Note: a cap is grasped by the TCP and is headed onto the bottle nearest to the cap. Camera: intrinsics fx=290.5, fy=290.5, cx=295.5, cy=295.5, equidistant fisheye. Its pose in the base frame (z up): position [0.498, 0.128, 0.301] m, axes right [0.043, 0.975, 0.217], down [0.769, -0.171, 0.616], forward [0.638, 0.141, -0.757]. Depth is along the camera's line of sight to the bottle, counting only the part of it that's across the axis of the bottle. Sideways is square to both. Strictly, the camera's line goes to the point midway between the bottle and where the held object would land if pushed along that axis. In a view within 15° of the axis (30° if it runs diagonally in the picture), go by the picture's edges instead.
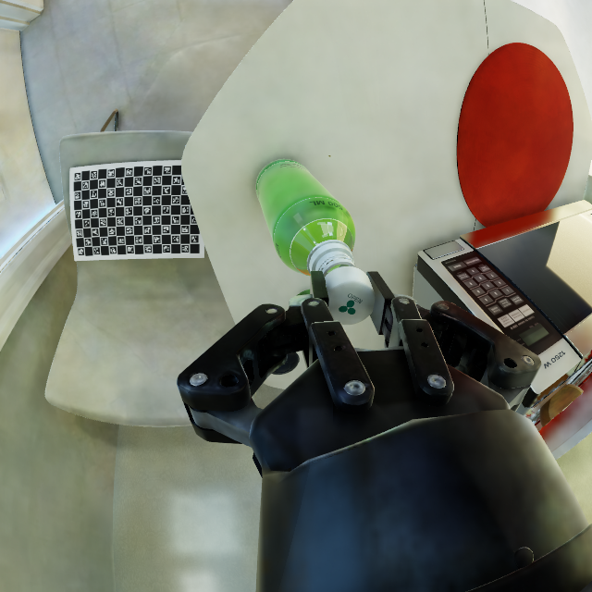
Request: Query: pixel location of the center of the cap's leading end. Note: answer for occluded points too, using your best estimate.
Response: [345, 287]
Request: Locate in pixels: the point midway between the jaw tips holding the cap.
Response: [343, 286]
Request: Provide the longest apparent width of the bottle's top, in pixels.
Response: 39 px
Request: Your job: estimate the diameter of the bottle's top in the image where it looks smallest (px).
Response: 30 px
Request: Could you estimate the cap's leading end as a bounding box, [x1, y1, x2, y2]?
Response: [319, 265, 369, 308]
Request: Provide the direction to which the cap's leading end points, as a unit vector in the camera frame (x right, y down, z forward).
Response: [0.00, -0.55, 0.83]
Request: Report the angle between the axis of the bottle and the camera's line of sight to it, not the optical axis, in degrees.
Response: 41 degrees
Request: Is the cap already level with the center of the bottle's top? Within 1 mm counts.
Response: No
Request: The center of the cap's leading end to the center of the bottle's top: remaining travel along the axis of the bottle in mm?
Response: 14 mm
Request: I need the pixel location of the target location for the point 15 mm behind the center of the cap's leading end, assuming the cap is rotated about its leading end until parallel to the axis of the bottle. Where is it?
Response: [354, 304]
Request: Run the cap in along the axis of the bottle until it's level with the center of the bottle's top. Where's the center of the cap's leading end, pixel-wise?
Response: [337, 274]
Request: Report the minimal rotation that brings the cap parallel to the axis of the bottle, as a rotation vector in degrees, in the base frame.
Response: [-12, 6, 0]
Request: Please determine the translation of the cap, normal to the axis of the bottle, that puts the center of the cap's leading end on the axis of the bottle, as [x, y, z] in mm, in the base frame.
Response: [3.1, 1.6, 0.0]
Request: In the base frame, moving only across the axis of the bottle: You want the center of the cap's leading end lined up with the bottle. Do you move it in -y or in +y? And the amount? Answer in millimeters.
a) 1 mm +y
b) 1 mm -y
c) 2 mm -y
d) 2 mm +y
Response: d
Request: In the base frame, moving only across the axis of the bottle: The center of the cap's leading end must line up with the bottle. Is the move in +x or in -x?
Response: +x
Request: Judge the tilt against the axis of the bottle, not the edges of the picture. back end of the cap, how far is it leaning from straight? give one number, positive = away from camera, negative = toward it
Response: -11°
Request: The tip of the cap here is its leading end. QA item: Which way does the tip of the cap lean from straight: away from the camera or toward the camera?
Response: The tip leans 11° away from the camera.
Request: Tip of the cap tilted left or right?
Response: Right
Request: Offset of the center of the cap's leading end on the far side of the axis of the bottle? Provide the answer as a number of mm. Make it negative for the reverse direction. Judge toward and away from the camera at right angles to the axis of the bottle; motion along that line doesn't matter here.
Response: -4
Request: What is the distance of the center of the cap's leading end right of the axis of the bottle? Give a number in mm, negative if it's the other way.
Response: 0
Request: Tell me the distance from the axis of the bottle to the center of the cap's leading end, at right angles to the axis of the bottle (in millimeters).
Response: 4 mm
